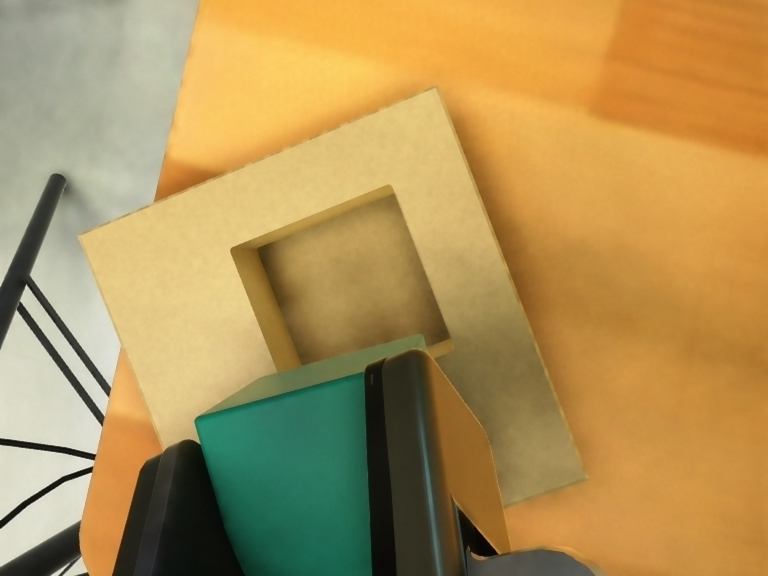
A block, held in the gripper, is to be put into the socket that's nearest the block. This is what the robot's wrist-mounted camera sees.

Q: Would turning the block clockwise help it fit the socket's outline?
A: No.

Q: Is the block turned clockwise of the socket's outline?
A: Yes.

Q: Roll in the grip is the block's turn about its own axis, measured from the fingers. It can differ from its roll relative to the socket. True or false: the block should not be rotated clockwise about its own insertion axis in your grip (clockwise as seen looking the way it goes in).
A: True

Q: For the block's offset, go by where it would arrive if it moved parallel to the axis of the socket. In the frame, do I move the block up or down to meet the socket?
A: up

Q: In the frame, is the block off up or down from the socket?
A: down

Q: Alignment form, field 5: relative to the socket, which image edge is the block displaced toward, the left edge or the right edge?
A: Right edge

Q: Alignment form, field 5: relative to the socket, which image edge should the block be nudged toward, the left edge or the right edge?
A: Left edge
